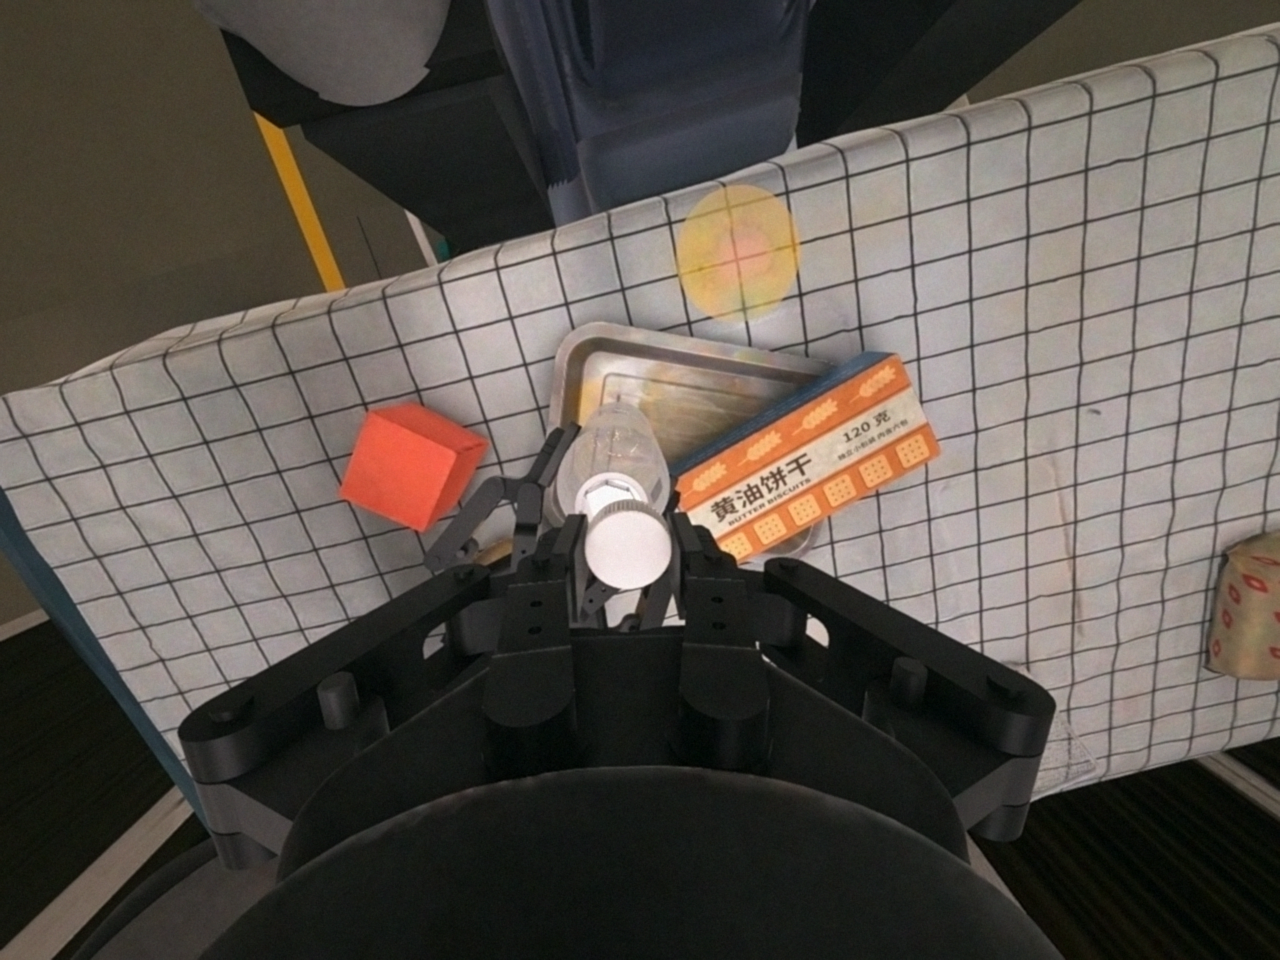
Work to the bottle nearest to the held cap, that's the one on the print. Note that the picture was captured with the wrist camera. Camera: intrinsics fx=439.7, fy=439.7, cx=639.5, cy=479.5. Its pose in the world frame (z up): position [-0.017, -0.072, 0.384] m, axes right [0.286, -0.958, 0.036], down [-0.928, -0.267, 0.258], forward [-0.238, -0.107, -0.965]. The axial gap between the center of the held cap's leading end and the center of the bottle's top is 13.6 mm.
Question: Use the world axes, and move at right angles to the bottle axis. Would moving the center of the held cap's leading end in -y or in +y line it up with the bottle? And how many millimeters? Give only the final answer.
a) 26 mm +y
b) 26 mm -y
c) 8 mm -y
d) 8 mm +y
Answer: d
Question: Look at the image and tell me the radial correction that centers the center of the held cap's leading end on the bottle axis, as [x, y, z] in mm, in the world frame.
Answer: [0.9, 8.0, 0.0]
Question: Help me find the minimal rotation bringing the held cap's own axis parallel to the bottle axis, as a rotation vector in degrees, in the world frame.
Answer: [0, 0, 0]
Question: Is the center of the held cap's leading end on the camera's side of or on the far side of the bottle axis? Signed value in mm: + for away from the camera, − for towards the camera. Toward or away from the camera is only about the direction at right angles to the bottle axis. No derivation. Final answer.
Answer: 3
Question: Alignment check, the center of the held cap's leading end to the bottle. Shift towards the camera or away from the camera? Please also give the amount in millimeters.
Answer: towards, 3 mm
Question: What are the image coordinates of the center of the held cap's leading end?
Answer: (628, 537)
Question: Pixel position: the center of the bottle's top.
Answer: (608, 516)
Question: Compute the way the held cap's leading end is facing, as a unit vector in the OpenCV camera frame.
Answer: [-0.03, -0.26, 0.96]
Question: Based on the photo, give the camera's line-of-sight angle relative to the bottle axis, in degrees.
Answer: 20°
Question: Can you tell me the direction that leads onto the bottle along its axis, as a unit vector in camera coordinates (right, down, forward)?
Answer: [-0.04, -0.26, 0.97]
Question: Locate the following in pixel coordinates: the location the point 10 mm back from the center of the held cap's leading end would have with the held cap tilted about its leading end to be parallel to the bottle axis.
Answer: (628, 548)
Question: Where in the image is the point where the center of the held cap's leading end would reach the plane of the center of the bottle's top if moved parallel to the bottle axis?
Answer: (627, 523)
